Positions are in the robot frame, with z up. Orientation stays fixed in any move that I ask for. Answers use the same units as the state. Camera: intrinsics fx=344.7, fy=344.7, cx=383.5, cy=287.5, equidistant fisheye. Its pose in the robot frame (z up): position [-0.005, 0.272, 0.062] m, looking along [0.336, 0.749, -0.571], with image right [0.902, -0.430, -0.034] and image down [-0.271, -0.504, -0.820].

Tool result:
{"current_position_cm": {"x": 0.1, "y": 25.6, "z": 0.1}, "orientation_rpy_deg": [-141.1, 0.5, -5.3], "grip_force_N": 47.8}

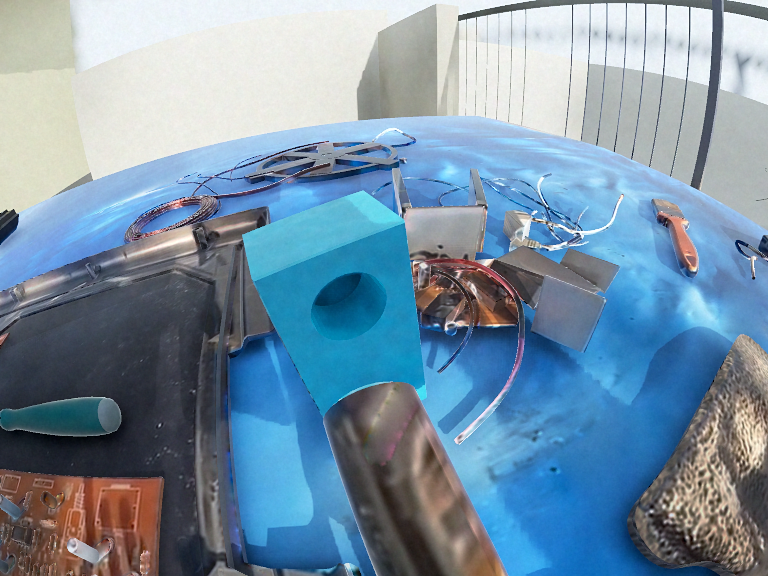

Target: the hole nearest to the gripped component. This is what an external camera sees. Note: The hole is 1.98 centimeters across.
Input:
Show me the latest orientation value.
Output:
[-141.1, 0.5, -5.3]
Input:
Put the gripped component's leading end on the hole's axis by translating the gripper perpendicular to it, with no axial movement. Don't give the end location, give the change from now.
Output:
{"x": 0.8, "y": 0.0, "z": -0.2}
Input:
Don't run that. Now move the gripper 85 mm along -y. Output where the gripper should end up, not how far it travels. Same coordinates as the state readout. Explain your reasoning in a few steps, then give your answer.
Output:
Now at {"x": 0.1, "y": 25.6, "z": 0.1}
Move by {"x": 0.0, "y": -8.5, "z": 0.0}
x: 0.1 + 0.0 = 0.1
y: 25.6 - 8.5 = 17.1
z: 0.1 + 0.0 = 0.1
So: {"x": 0.1, "y": 17.1, "z": 0.1}
